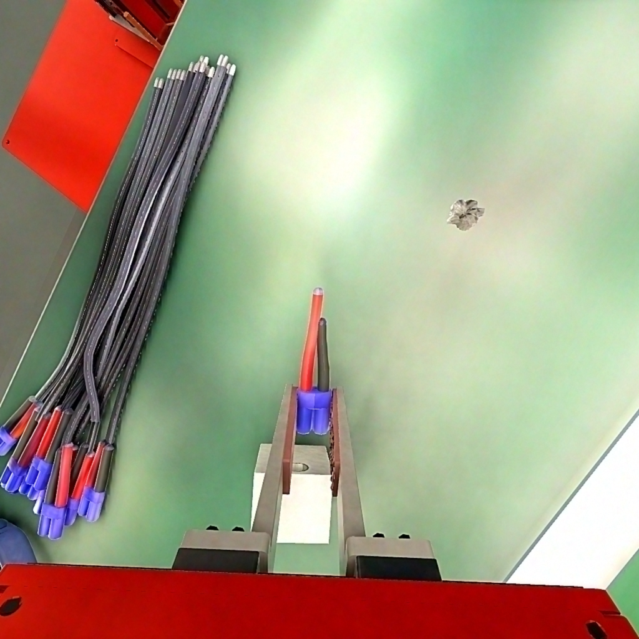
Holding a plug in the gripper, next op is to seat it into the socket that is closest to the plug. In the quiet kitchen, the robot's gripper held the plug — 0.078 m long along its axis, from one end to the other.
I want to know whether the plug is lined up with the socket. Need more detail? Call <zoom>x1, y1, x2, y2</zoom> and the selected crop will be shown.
<zoom>190, 300, 460, 570</zoom>
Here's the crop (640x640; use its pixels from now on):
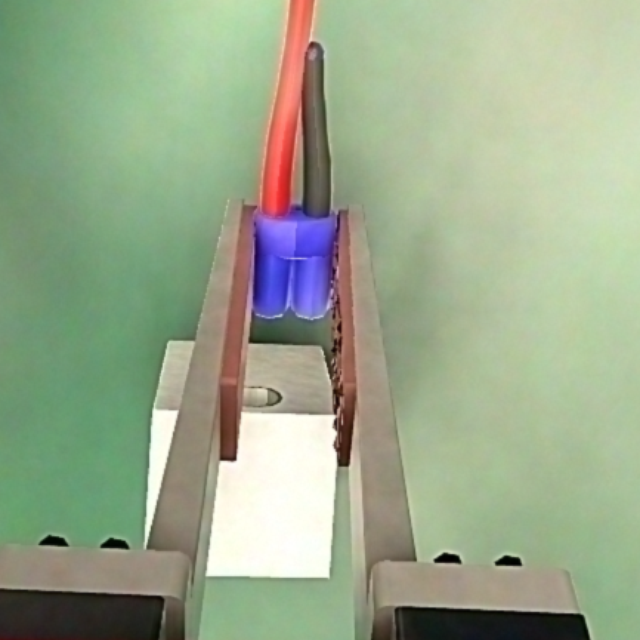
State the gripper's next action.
Tilt the plug's tail end 15.5° away from the viewer, pivoting on its leading end. Move the plug 11 mm to the left and 9 mm away from the viewer. Then push it straight in.
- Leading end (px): [289, 308]
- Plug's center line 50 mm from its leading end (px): [303, 101]
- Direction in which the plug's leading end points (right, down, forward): [-0.06, 0.95, 0.29]
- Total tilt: 15.5°
